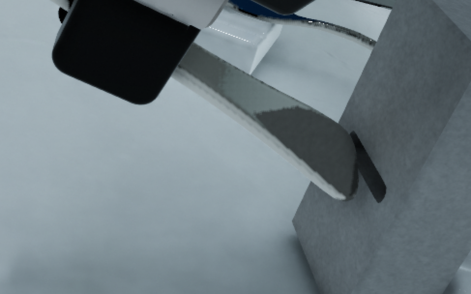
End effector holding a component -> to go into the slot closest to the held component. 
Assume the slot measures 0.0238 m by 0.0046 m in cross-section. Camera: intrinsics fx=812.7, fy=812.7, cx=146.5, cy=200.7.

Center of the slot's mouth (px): (365, 165)
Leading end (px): (355, 172)
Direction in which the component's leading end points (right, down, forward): [0.82, 0.44, 0.35]
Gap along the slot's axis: 2.7 mm
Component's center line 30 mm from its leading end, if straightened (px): (226, 150)
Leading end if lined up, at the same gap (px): (354, 163)
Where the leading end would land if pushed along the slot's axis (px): (366, 174)

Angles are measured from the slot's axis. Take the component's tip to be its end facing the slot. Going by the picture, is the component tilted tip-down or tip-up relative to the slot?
tip-down

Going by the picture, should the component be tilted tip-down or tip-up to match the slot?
tip-up

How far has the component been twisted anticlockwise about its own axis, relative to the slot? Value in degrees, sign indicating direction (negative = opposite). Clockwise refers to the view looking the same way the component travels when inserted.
-17

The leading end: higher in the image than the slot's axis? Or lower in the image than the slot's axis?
Lower

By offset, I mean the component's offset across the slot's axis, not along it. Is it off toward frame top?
No

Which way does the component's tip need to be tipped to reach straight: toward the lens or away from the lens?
Toward the lens, by 6°.

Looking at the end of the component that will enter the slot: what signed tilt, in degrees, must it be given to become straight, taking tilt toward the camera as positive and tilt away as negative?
6°

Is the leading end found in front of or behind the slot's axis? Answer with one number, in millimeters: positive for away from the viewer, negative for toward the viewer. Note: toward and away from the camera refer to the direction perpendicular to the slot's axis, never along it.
-1.3

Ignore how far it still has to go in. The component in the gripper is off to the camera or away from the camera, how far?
To the camera, 1.3 mm.
